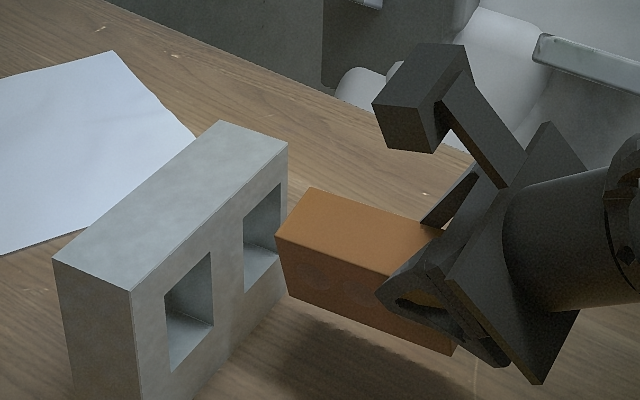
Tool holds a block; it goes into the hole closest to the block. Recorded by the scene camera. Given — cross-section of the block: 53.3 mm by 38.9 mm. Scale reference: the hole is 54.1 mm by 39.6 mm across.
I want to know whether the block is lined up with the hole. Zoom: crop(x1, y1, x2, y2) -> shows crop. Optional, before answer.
crop(190, 120, 400, 330)
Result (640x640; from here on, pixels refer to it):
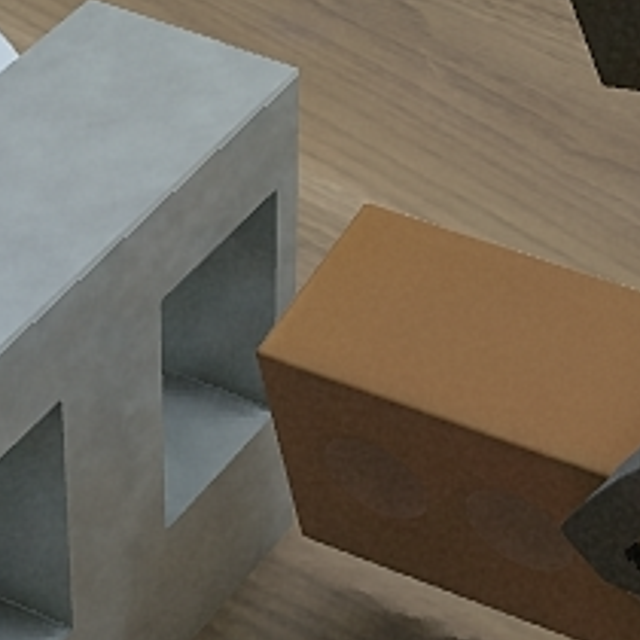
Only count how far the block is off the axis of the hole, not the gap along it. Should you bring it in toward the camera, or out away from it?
Out away from it
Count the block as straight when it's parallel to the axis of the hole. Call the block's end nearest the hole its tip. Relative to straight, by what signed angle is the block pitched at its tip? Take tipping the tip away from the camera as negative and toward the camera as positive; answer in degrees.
-2.6°
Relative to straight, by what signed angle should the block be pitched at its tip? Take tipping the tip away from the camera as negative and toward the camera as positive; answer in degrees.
+2.6°
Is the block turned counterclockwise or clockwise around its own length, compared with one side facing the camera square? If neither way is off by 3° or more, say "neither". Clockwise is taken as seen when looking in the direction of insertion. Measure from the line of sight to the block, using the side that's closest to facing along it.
clockwise
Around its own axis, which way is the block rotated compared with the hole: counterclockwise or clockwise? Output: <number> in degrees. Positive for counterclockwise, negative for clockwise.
13.6
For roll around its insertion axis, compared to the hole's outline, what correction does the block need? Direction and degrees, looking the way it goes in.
Clockwise 13.6°
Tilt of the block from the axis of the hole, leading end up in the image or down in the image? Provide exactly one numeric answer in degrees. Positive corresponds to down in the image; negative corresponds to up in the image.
1.5
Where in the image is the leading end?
(330,370)
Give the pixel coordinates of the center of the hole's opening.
(220,360)
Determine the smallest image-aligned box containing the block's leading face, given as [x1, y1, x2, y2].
[252, 197, 400, 538]
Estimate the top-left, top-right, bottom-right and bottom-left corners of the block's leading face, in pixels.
(362,197), (400,387), (299,538), (252,351)
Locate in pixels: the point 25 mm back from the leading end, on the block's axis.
(451,412)
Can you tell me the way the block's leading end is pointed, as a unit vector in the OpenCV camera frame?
[-0.87, -0.28, 0.41]
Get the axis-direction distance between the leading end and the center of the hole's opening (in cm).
2.2
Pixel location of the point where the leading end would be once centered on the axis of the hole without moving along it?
(325,400)
